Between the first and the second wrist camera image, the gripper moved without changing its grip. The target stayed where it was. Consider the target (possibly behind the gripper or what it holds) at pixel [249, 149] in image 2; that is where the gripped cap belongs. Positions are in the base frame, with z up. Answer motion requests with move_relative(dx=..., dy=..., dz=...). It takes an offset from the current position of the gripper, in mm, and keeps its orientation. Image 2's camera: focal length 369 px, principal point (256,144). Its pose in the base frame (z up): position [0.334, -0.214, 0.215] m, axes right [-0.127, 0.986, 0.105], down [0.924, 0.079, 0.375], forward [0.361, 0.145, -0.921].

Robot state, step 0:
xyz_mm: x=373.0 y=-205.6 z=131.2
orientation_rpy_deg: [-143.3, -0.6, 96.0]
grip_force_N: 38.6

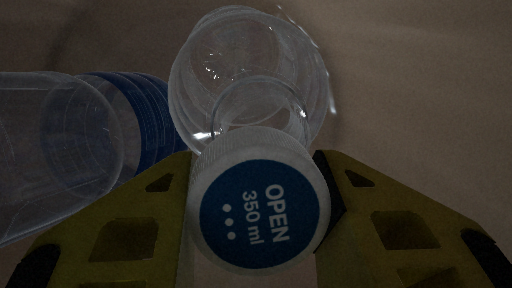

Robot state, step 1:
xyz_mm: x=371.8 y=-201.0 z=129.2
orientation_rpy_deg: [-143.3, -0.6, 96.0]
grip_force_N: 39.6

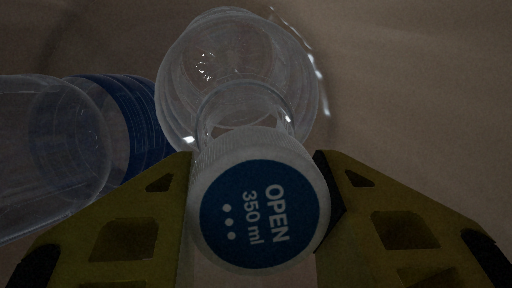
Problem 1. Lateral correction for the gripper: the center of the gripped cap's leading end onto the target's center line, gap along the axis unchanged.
move_relative(dx=-4.3, dy=-0.6, dz=0.0)
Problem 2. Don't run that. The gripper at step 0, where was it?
x=373.0 y=-205.6 z=131.2
